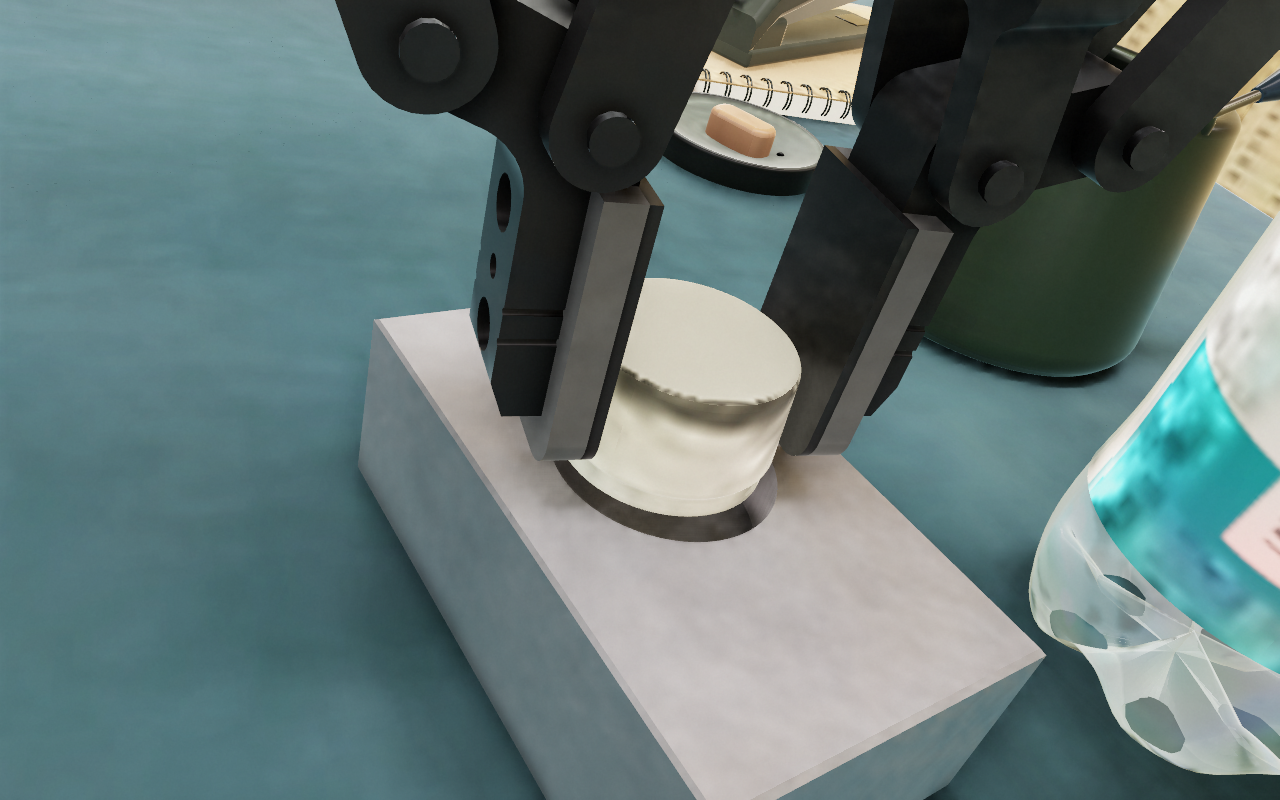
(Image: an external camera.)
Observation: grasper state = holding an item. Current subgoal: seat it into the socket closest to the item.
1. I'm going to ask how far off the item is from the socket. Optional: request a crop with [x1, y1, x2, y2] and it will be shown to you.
[390, 290, 770, 670]
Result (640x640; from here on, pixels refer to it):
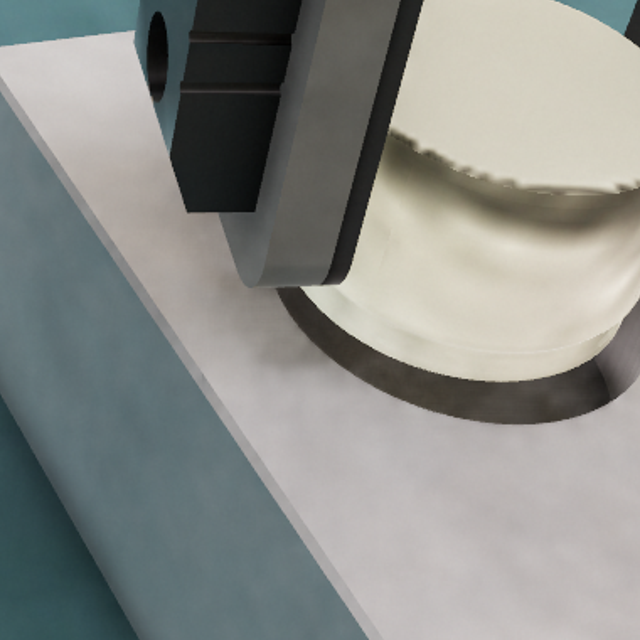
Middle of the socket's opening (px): (463, 280)
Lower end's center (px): (453, 258)
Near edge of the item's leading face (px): (415, 369)
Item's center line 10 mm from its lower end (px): (484, 165)
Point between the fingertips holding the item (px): (495, 151)
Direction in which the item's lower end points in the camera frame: [-0.24, 0.78, 0.57]
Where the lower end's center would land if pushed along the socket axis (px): (452, 263)
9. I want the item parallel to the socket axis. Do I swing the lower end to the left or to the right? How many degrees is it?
1° left
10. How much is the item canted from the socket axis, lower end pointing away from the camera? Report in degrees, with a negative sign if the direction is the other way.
0
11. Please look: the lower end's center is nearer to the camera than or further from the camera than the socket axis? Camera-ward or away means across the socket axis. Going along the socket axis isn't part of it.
Further
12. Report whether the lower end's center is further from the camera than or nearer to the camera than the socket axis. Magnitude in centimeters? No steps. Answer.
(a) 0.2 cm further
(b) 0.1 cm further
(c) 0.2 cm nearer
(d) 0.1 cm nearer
a
